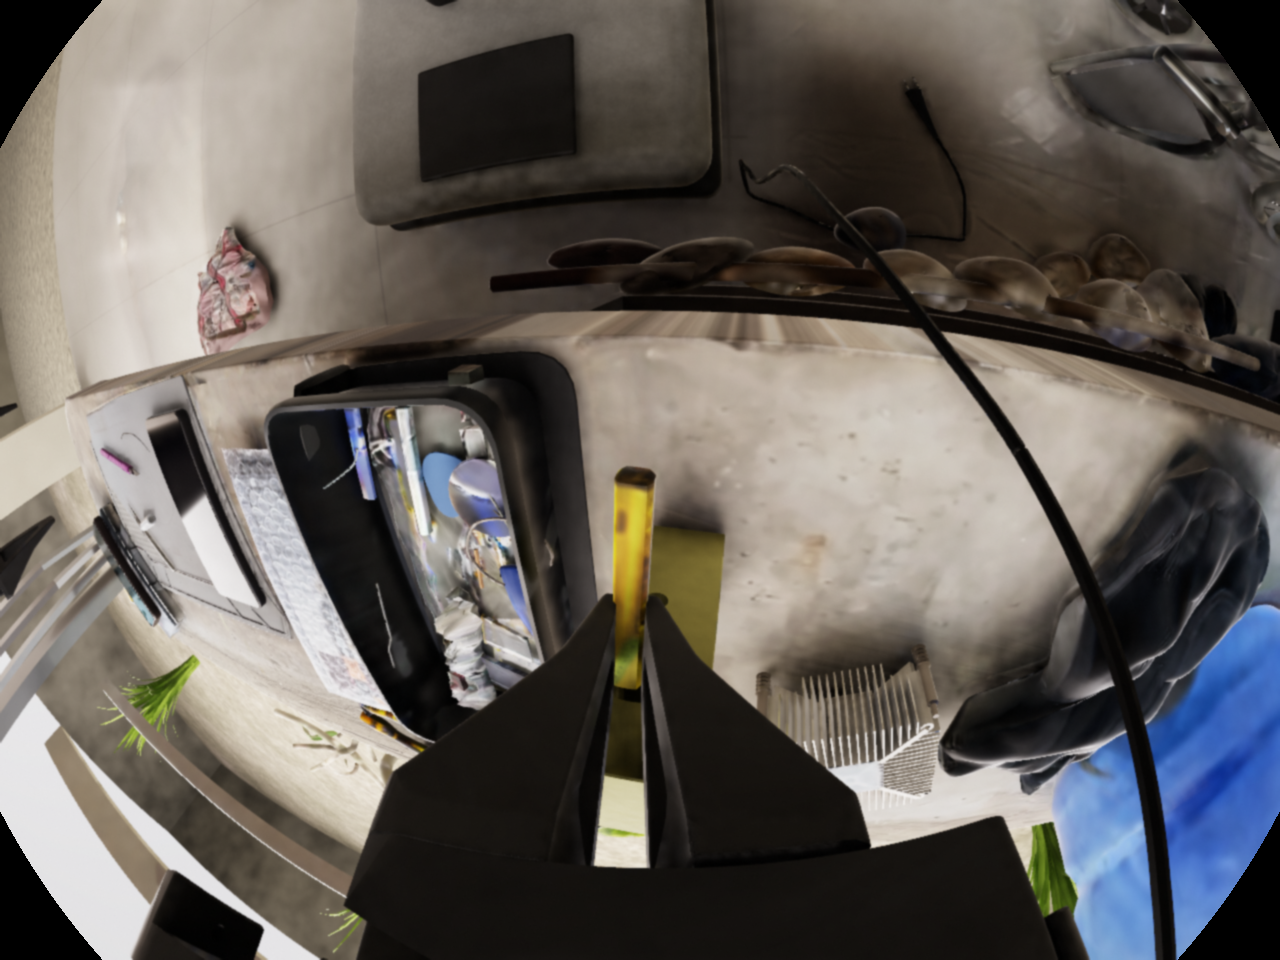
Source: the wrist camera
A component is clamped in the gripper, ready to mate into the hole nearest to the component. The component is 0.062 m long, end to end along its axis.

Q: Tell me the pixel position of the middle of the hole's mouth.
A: (633, 690)
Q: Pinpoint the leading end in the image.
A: (627, 681)
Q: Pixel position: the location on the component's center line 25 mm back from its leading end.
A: (630, 614)
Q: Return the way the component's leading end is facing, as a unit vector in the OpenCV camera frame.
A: [-0.04, 0.87, 0.48]
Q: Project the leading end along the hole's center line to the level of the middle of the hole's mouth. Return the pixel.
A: (627, 685)
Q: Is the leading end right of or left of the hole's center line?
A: Left
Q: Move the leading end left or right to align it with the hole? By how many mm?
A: 1.6 mm right
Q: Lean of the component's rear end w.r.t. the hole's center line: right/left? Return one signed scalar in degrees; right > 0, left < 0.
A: 0
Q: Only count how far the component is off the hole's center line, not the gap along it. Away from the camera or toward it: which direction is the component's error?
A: Away from the camera.
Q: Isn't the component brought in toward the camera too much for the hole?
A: No
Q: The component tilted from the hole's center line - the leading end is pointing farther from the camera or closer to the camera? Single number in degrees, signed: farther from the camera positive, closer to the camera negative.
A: 1
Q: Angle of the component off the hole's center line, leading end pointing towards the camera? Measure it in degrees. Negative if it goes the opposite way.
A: -1
